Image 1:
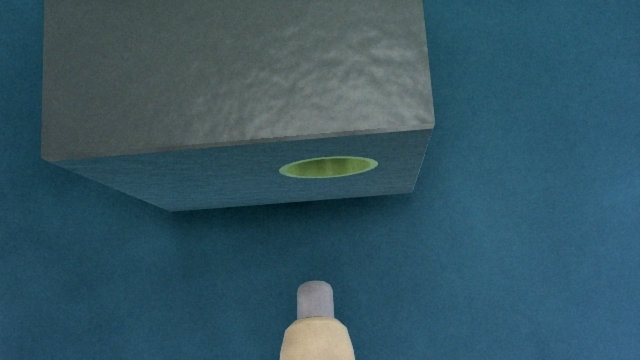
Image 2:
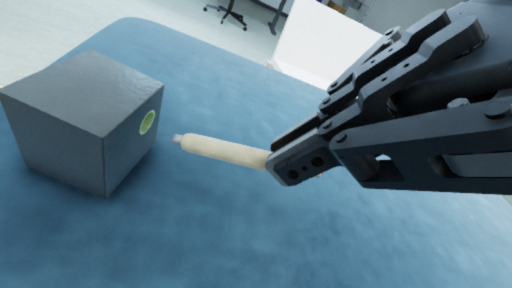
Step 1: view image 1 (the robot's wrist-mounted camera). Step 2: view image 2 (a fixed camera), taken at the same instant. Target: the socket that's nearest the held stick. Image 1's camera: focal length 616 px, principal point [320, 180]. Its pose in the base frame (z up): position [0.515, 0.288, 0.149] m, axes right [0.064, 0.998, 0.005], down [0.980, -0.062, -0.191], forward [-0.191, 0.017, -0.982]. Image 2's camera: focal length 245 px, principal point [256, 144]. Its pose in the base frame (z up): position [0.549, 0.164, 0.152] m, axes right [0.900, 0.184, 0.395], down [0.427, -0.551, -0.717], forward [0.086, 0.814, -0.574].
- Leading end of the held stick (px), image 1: [314, 283]
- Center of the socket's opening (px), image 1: [328, 168]
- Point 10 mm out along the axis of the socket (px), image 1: [332, 222]
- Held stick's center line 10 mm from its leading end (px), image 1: [316, 341]
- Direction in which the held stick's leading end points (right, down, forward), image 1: [-0.03, -0.89, 0.46]
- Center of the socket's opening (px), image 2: [147, 122]
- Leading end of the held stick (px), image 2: [173, 138]
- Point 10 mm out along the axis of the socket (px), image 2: [161, 128]
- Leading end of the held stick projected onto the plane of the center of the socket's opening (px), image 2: [144, 124]
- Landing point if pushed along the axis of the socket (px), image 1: [307, 169]
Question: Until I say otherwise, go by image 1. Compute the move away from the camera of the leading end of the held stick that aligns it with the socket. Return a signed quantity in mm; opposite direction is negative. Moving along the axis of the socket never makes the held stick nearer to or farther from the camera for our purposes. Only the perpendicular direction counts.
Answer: 0.2
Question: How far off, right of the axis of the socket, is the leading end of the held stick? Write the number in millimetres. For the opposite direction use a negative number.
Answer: -3.8
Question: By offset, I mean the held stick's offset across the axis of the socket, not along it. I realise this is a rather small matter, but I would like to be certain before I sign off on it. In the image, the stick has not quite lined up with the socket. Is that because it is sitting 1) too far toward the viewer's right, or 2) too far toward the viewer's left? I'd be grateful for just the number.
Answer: 2
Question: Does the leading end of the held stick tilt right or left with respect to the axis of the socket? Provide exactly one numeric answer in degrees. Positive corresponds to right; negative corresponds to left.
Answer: 1
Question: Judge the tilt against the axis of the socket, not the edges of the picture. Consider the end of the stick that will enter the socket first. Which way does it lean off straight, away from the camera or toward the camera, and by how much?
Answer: Away from the camera, 16°
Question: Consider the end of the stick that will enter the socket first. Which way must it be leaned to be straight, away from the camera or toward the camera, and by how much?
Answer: Toward the camera, 16°
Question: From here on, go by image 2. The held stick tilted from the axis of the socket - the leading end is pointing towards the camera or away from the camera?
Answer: Away
